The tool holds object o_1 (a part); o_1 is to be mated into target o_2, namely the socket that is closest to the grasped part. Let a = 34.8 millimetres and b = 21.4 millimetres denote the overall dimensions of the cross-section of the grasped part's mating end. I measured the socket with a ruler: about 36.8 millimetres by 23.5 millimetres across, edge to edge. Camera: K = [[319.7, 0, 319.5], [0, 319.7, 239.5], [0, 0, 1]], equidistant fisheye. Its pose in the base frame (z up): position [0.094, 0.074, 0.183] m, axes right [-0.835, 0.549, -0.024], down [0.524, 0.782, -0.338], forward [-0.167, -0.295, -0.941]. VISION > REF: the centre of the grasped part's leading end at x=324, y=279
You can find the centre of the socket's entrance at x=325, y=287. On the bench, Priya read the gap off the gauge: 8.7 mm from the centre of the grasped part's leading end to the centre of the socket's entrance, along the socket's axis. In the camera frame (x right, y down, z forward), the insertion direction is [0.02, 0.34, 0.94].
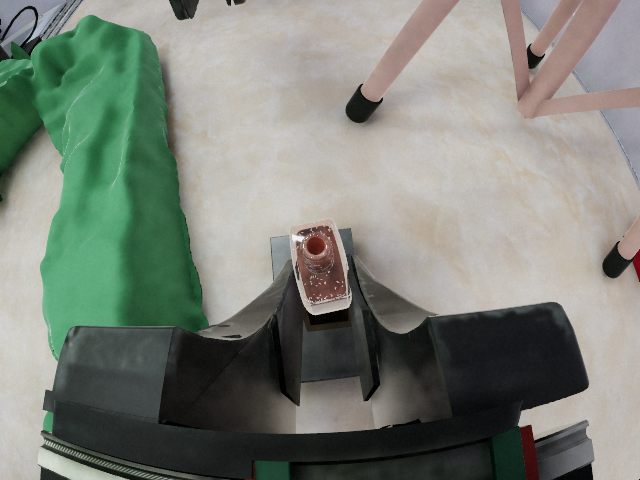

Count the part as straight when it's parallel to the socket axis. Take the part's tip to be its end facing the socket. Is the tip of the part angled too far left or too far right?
Too far right

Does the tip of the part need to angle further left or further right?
Further left

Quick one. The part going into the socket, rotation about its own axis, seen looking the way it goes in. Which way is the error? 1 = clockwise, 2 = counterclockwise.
2

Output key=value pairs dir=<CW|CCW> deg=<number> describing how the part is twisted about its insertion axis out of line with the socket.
dir=CCW deg=5

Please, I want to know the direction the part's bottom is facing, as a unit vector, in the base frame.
[-0.02, 0.08, -1.00]

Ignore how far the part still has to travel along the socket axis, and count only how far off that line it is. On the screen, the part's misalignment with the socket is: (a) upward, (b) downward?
(a) upward

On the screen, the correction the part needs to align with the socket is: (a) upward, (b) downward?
(b) downward

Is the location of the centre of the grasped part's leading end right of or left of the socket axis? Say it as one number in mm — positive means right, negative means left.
-0.6

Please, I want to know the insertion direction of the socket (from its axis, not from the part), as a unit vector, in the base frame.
[0.00, 0.00, -1.00]

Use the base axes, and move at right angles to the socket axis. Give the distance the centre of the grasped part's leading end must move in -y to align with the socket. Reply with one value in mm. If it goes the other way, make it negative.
-1.9

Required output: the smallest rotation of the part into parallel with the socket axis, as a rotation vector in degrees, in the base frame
[-4, -1, 0]

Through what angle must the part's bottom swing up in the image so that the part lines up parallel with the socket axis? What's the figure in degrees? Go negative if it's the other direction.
3

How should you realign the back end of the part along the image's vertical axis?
Tilt it down

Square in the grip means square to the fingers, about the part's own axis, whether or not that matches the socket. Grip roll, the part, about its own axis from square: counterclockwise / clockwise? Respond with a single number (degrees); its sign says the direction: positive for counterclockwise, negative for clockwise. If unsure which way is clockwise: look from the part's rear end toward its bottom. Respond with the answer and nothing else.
8
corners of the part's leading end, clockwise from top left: x=298, y=253, x=337, y=245, x=352, y=307, x=310, y=316
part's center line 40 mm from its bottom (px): x=316, y=250
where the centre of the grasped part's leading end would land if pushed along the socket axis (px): x=324, y=283
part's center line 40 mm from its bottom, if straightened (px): x=322, y=255
